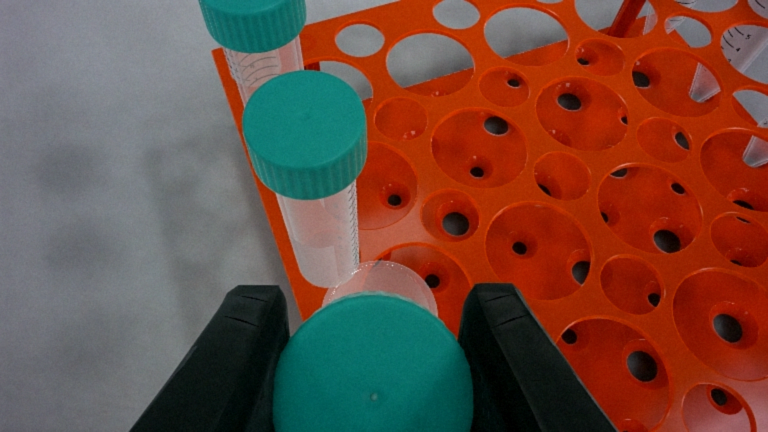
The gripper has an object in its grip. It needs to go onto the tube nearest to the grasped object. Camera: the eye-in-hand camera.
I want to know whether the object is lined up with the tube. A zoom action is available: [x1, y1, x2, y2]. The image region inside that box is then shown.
[200, 172, 460, 432]
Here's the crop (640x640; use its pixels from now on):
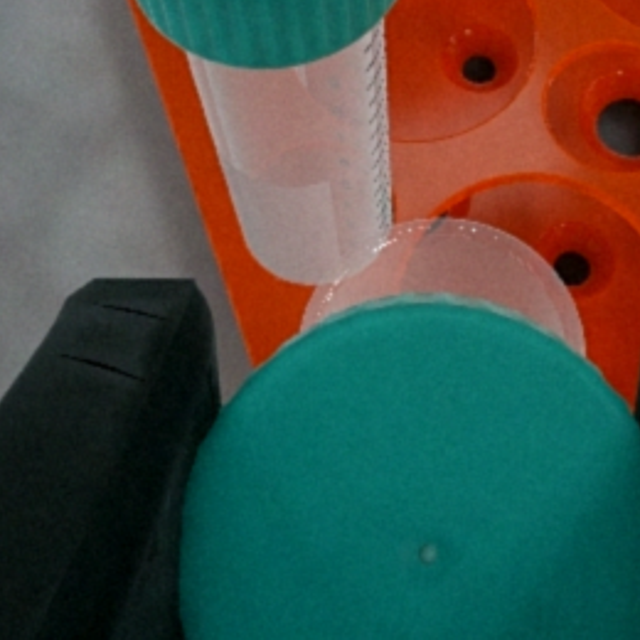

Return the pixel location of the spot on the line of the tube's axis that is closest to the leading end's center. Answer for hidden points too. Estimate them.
[443, 306]

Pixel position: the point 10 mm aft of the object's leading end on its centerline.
[425, 556]

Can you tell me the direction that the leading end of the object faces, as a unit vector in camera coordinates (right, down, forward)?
[-0.01, 0.12, 0.99]

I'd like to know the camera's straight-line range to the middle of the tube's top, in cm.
7.8 cm

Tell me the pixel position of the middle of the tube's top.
[441, 351]

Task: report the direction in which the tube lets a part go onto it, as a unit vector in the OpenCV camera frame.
[-0.02, 0.46, 0.89]

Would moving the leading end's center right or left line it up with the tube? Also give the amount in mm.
Right, 0.8 mm

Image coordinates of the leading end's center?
[427, 513]

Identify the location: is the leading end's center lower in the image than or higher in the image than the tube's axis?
Lower

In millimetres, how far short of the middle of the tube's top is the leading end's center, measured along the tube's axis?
7.6 mm

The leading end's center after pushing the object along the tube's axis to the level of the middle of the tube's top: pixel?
[426, 541]

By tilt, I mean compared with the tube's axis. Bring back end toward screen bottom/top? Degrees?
Toward screen top, 20.7°

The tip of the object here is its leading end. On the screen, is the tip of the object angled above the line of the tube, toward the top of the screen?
Yes

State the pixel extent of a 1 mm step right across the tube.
17.4

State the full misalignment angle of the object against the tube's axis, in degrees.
20.7°
